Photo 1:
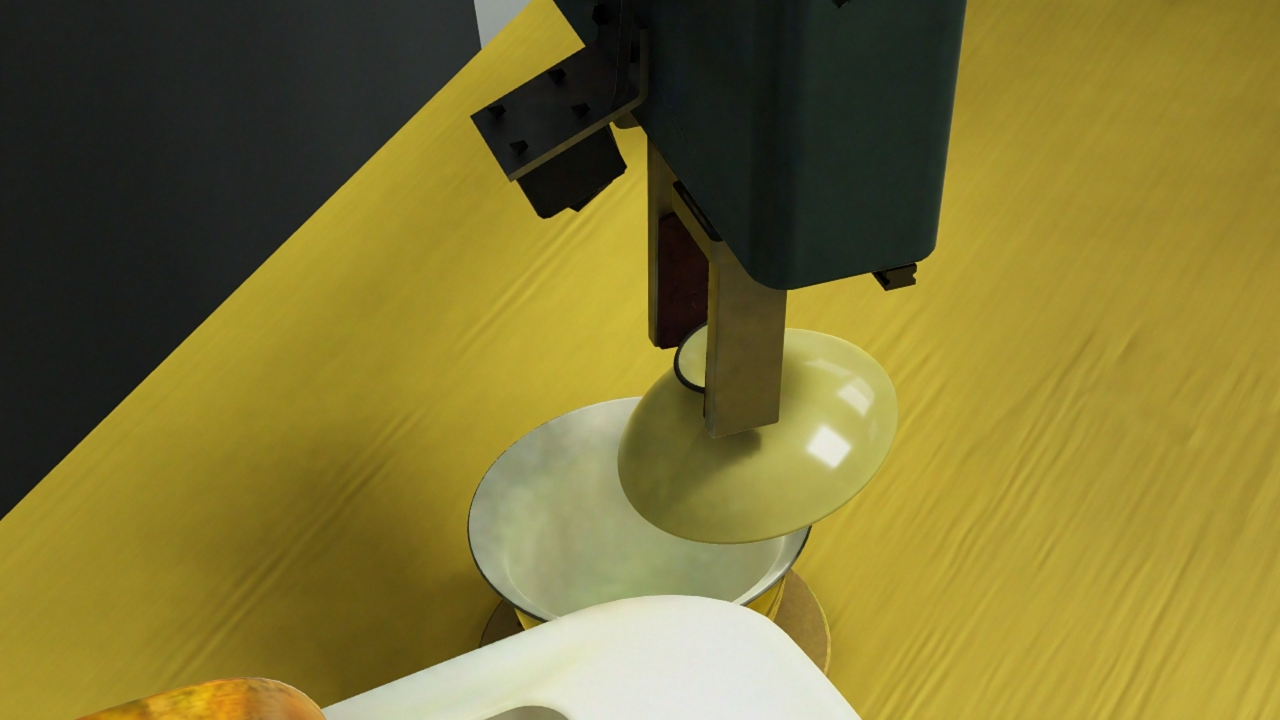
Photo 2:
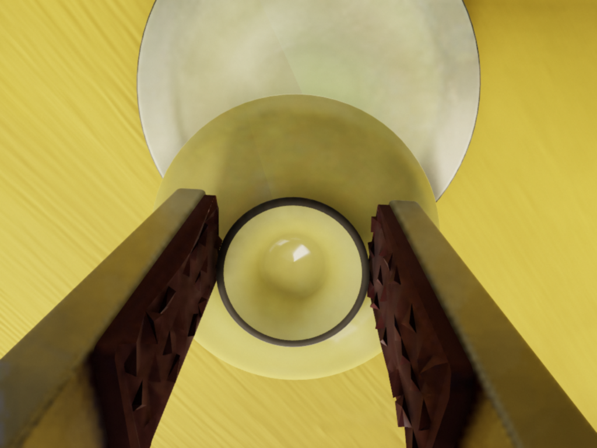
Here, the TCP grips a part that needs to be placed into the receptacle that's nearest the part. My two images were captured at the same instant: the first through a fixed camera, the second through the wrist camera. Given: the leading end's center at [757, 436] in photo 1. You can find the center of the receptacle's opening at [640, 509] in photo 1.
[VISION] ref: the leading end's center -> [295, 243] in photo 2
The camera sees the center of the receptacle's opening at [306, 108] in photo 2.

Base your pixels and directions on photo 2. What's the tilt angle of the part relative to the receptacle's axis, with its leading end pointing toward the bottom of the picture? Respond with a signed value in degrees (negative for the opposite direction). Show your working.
Leading end at [295, 243]
30 mm back along its center line: [292, 273]
If it were straight, that would be at [289, 303]
The difference has a component of 28.7 px toward the top of the picture
At about 4.84 px/mm, that's 28.7 / 4.84 = 5.9 mm
Its rear end leans asin(5.9 / 30) = 11° that way, so its leading end points toward the bottom of the picture
Answer: +11
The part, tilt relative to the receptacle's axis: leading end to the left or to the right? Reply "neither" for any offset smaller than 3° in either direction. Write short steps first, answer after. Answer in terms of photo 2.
Leading end at [295, 243]
30 mm back along its center line: [292, 273]
If it were straight, that would be at [289, 303]
The difference has a component of 3.1 px to the right
At about 5.43 px/mm, that's 3.1 / 5.43 = 0.6 mm
Its rear end leans asin(0.6 / 30) = 1° that way, so its leading end points to the left
Answer: neither
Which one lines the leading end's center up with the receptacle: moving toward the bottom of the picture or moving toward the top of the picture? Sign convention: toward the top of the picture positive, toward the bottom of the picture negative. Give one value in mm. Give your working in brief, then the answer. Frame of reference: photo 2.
Leading end at [295, 243], receptacle at [306, 108]
Gap along the axis ≈ 12.8 mm
Pushed straight in, it lands at [296, 226]
Its miss has a component of 118.2 px toward the bottom of the picture
Scale that way ≈ 3.56 px/mm
Offset = 118.2 / 3.56 = 33.2 mm
Answer: +33.2
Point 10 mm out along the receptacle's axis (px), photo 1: [636, 480]
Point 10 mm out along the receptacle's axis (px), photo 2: [306, 109]
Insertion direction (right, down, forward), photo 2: [0.02, -0.33, 0.95]
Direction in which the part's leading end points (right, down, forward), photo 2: [0.00, -0.13, 0.99]
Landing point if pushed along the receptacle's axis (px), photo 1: [760, 472]
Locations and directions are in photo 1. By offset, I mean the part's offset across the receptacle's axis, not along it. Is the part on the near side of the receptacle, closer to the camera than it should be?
No
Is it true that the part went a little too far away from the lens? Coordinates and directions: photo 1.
Yes
